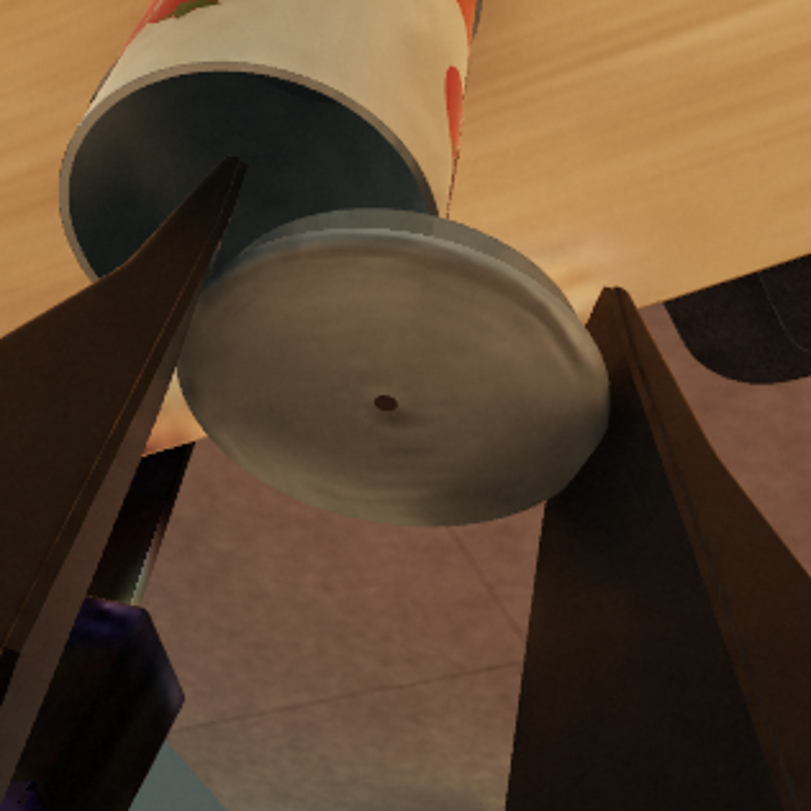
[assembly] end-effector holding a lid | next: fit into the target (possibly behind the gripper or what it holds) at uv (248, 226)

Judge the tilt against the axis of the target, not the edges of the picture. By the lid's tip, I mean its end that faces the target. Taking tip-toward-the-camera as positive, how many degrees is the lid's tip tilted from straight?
6 degrees

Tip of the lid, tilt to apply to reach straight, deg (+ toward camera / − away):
-6°

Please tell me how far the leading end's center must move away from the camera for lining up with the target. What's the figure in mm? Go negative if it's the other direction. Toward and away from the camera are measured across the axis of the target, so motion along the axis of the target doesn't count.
-4

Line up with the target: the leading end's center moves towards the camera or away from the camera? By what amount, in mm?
4 mm towards

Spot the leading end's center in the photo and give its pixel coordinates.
[397, 343]

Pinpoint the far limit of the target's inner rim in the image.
[219, 356]

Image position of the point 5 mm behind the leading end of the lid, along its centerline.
[391, 381]

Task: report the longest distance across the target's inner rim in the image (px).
368

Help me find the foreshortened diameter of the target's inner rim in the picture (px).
282

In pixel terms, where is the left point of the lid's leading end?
[215, 297]

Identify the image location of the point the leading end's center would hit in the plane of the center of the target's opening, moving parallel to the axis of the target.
[406, 293]

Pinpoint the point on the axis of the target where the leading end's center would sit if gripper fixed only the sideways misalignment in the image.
[231, 273]
